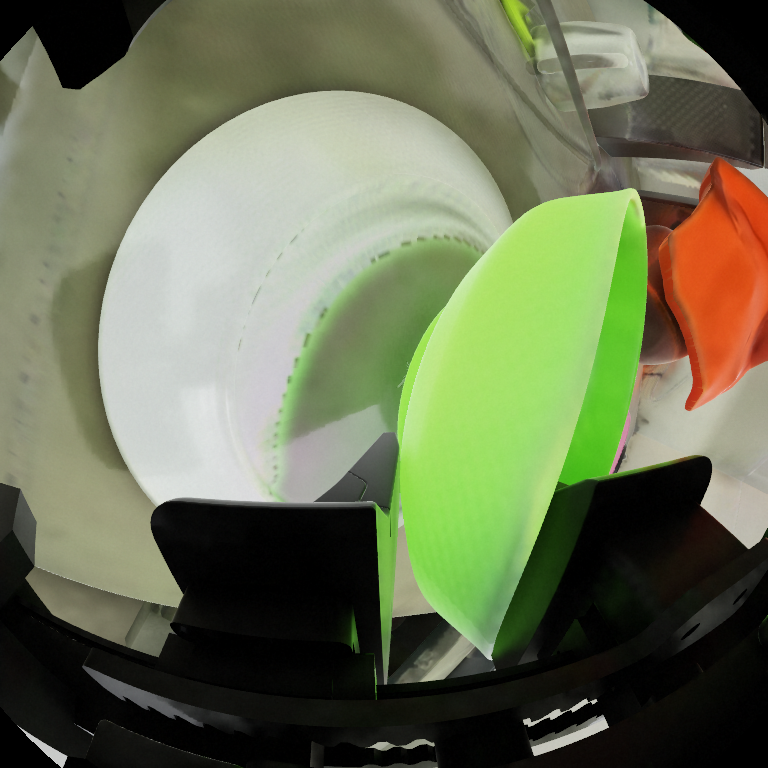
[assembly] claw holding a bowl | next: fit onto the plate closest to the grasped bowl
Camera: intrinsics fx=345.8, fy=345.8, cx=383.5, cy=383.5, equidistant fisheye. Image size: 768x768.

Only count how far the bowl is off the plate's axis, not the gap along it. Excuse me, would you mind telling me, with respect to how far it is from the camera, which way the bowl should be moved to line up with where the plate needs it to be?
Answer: Nearer the camera
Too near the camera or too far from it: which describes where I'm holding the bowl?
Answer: Too far from it.
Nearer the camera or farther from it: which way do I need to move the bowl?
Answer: Nearer the camera.
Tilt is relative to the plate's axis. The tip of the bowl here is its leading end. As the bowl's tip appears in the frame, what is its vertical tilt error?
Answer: Tip tilted down
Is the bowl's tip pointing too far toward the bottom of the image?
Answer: Yes
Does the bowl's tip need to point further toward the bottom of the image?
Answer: No
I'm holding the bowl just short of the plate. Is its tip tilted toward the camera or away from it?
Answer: Toward the camera.
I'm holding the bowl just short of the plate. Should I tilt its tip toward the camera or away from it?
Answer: Away from the camera.
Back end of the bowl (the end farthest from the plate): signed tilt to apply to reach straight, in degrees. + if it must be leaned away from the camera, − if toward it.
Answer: -4°
